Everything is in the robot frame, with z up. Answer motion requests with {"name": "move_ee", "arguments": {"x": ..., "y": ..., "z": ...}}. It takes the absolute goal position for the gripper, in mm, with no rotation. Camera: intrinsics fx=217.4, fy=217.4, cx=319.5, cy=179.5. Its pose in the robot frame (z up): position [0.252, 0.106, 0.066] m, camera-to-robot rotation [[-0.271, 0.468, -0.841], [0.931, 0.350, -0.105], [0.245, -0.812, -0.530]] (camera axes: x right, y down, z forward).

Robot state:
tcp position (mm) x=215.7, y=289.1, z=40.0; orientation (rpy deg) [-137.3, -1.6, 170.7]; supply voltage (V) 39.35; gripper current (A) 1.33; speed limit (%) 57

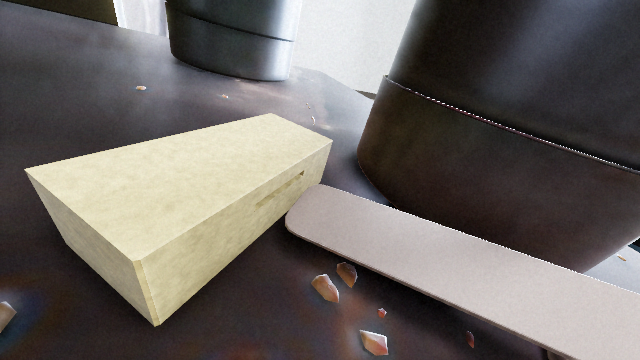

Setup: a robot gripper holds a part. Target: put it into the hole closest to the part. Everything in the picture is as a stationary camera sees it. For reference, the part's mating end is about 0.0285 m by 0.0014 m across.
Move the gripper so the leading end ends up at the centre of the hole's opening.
{"name": "move_ee", "arguments": {"x": 217.1, "y": 283.1, "z": 44.5}}
